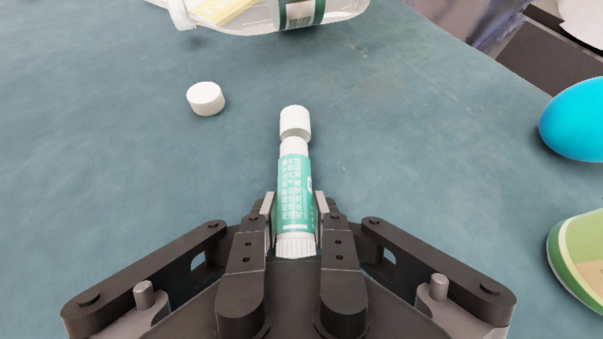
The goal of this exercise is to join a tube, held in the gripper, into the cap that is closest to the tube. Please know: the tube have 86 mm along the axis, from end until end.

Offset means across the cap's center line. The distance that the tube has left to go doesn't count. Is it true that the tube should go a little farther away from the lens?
Yes

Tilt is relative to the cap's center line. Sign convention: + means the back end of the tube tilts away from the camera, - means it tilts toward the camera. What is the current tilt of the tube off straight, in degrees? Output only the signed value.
+2

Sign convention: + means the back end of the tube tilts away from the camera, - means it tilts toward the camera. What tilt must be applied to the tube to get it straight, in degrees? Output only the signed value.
-2

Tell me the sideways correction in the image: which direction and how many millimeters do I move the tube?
Right, 1.5 mm

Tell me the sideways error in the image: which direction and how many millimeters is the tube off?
Left, 1.5 mm

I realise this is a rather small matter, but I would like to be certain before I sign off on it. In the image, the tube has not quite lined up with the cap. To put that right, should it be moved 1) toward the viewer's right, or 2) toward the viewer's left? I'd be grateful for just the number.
1
